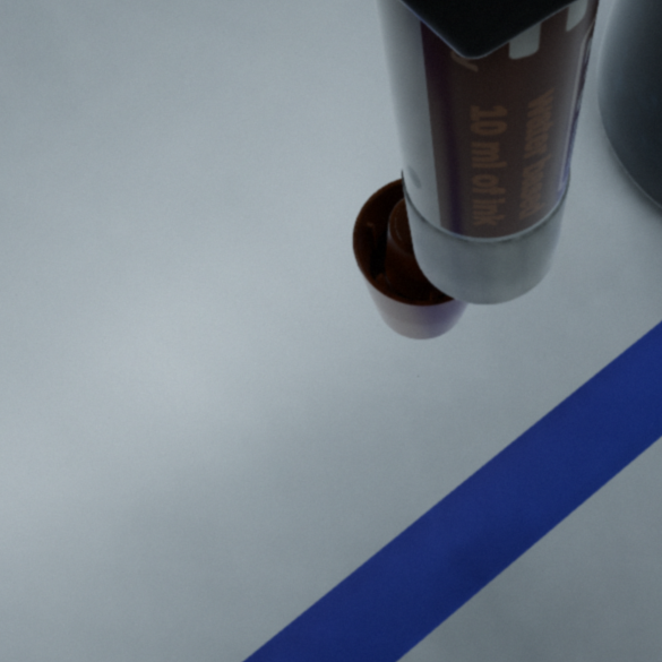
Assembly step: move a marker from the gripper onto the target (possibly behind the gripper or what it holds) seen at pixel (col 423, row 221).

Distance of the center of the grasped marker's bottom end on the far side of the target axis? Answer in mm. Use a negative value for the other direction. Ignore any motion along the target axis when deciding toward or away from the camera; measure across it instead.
-3
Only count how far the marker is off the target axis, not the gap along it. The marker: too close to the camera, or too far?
Too close
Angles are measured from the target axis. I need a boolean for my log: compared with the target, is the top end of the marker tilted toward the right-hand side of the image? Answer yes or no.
no
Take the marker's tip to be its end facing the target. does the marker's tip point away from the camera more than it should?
no
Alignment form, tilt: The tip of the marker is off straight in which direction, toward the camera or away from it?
The tip is off straight by 4° toward the camera.
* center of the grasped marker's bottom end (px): [485, 239]
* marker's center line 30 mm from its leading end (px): [486, 85]
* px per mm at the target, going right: 7.9
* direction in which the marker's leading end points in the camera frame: [0.02, 0.31, 0.95]
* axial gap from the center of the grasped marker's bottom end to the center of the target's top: 3 mm
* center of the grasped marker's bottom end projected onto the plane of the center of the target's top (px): [483, 248]
